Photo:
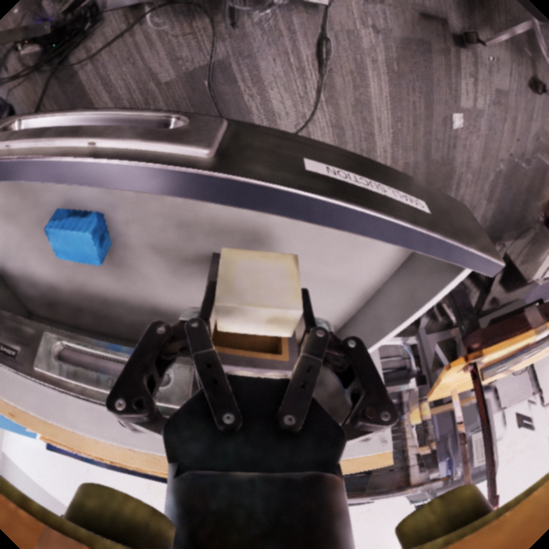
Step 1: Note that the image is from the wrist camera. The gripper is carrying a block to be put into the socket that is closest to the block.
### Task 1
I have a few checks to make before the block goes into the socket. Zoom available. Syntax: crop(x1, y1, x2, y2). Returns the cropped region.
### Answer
crop(180, 250, 330, 400)
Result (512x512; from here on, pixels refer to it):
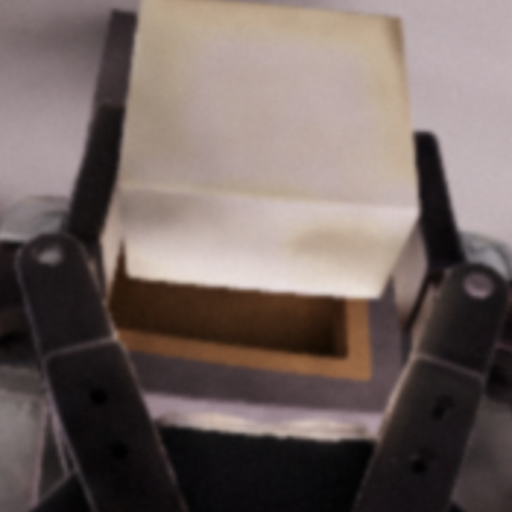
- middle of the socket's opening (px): (232, 252)
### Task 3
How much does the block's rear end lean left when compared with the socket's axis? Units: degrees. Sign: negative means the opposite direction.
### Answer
6
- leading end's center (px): (256, 197)
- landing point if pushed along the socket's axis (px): (236, 244)
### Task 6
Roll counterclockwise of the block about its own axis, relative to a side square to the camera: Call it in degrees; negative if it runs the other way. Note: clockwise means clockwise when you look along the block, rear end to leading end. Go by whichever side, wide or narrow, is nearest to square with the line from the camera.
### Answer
7
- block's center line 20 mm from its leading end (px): (264, 150)
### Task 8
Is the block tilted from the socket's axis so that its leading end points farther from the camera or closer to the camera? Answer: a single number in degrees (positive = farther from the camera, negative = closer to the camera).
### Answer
5
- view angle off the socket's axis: 29°
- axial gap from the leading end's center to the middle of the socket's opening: 23 mm
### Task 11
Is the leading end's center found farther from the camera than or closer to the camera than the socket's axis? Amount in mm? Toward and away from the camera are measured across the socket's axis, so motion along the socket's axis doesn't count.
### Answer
3 mm farther
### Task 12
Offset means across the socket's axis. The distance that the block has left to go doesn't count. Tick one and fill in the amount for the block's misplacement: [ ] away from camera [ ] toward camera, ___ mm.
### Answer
Away from camera, 3 mm
